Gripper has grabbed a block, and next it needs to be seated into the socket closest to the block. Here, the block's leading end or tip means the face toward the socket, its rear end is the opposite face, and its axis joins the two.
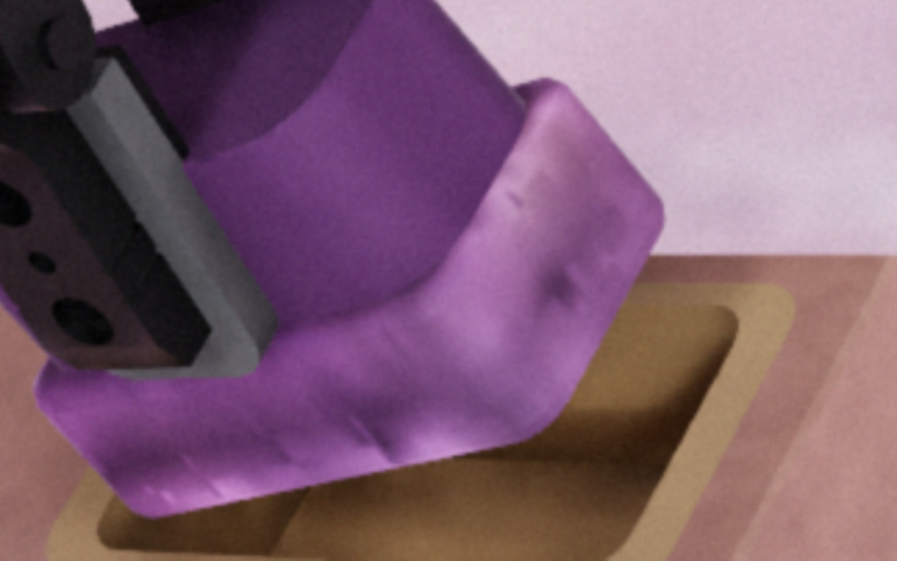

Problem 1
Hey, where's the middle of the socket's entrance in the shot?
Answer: [411, 428]
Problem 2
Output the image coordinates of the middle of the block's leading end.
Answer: [400, 369]
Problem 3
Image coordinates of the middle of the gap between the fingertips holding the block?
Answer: [232, 190]
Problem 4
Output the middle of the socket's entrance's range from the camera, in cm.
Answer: 53.9 cm
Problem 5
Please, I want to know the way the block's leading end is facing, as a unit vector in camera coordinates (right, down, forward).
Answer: [0.62, 0.70, 0.36]
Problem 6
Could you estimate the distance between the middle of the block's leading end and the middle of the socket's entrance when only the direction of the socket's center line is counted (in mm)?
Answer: 8.8 mm
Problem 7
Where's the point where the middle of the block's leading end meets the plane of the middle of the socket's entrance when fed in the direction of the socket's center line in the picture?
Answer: [437, 430]
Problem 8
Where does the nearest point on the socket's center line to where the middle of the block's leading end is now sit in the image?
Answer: [374, 368]
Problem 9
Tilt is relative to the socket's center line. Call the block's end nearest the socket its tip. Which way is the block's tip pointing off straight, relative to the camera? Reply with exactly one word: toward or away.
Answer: toward
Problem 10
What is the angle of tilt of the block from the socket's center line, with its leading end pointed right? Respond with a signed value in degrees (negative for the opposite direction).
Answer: 10
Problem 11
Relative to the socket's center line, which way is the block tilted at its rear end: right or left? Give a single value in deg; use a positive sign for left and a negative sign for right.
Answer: 10
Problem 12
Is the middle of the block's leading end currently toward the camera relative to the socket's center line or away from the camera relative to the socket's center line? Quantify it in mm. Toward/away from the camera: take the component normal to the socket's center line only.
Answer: Toward, 2.6 mm
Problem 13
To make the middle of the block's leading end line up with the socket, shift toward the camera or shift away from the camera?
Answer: Away
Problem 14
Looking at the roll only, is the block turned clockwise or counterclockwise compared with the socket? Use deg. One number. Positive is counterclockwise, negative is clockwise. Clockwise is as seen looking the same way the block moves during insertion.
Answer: 0
